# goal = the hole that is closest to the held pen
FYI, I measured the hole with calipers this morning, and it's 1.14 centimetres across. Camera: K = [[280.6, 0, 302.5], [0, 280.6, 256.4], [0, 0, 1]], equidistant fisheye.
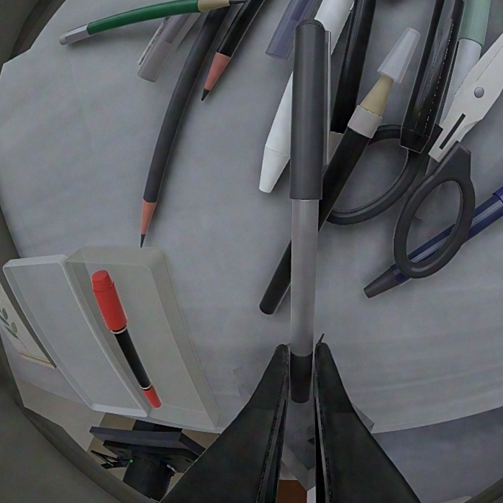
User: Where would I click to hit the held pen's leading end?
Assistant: (300, 396)

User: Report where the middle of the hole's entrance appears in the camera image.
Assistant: (317, 434)

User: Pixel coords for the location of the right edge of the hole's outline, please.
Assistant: (330, 434)

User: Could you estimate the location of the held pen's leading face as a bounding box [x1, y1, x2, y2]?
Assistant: [290, 390, 310, 403]

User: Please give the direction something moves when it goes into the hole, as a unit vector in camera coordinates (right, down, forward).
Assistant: [0.00, 0.87, 0.49]

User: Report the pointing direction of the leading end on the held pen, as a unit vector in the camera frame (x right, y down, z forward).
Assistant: [-0.02, 0.97, 0.25]

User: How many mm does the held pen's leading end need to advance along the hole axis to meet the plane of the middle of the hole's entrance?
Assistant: 21 mm

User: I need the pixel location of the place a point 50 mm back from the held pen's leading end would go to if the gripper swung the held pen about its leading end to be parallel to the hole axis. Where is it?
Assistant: (299, 303)

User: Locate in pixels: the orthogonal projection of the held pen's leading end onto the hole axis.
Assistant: (319, 413)

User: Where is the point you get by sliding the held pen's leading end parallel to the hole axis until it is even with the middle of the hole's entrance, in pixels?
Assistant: (300, 419)

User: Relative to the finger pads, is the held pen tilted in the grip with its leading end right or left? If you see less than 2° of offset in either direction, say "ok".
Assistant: ok

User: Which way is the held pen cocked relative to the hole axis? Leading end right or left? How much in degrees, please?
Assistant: Left, 1°

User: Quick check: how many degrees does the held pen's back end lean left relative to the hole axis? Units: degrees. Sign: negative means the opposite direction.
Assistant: -1

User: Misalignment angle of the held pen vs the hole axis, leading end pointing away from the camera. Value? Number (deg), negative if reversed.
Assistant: -15

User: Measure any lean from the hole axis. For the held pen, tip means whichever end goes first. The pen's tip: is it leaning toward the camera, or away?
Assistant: toward

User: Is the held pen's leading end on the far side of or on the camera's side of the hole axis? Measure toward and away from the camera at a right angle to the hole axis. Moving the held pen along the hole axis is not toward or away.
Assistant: Far side
